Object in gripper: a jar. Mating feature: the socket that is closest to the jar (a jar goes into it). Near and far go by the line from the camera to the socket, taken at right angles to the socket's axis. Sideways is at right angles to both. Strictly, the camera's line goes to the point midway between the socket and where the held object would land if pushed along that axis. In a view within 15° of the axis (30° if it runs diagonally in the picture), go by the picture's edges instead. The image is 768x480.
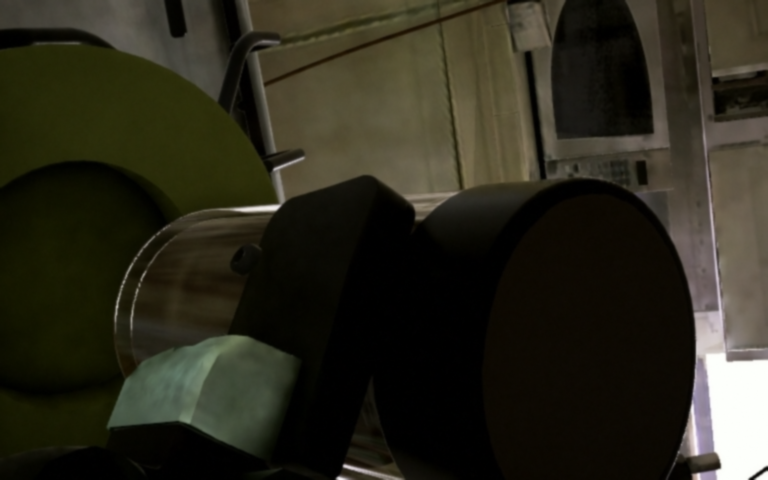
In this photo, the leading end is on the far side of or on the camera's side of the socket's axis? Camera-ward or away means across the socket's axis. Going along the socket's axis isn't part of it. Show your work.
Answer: Leading end at [215, 320], socket at [83, 286]
Gap along the axis ≈ 13.0 mm
Pushed straight in, it lands at [186, 308]
Its miss has a component of 102.1 px away from the camera
Scale that way ≈ 4.65 px/mm
Offset = 102.1 / 4.65 = 22.0 mm
Final answer: Far side
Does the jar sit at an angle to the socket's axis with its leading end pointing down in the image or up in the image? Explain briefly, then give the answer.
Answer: Leading end at [215, 320]
50 mm back along its center line: [378, 338]
If it were straight, that would be at [361, 385]
The difference has a component of 49.6 px up in the image
At about 6.55 px/mm, that's 49.6 / 6.55 = 7.6 mm
Its tail end leans asin(7.6 / 50) = 9° that way, so its leading end points down in the image
Final answer: Down
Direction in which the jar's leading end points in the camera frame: [-0.65, 0.01, 0.76]
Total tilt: 9°
